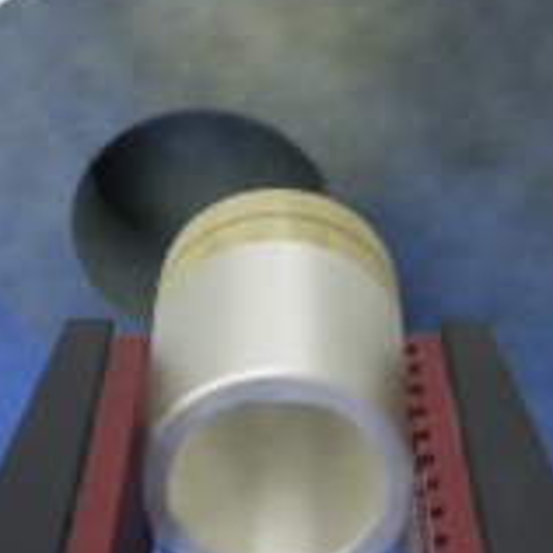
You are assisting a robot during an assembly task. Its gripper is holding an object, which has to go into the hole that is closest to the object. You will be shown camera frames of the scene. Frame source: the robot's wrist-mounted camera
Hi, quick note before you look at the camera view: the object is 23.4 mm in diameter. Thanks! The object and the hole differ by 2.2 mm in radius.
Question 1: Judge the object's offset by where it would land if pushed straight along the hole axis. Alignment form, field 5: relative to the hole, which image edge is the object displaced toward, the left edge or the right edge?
Right edge

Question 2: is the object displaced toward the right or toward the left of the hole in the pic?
toward the right

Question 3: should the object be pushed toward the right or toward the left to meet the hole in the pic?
toward the left

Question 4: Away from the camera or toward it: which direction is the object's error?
Toward the camera.
